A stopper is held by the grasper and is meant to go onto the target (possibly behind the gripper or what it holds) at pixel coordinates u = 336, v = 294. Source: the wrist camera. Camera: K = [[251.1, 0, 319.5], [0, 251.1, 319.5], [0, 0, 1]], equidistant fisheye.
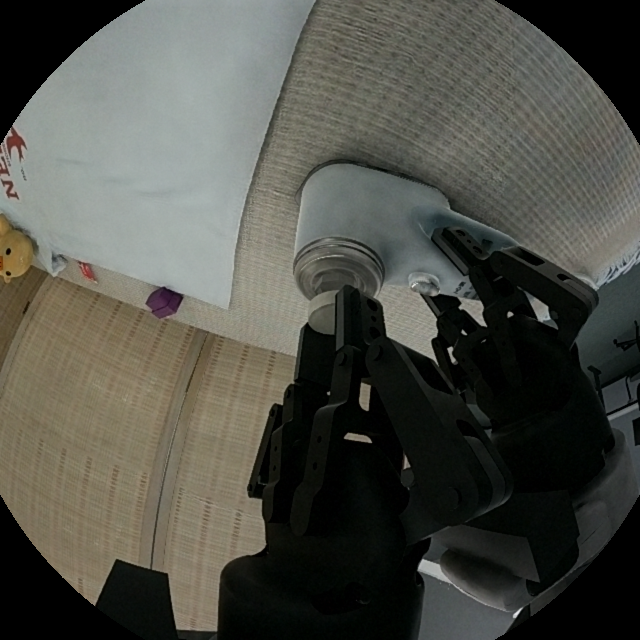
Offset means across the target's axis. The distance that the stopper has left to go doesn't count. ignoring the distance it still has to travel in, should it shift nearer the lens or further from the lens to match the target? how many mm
nearer the lens, 2.9 mm
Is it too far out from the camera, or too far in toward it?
Too far out from the camera, 2.9 mm.
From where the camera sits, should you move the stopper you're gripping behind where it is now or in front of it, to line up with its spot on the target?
In front
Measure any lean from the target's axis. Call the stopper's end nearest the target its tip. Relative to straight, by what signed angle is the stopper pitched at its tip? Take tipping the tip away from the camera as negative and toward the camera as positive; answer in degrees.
-3°
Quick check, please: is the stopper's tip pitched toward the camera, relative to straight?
No
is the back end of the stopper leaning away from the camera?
no
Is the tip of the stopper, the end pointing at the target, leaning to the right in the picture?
No
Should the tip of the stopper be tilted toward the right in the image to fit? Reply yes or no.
yes
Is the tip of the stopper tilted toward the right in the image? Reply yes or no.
no
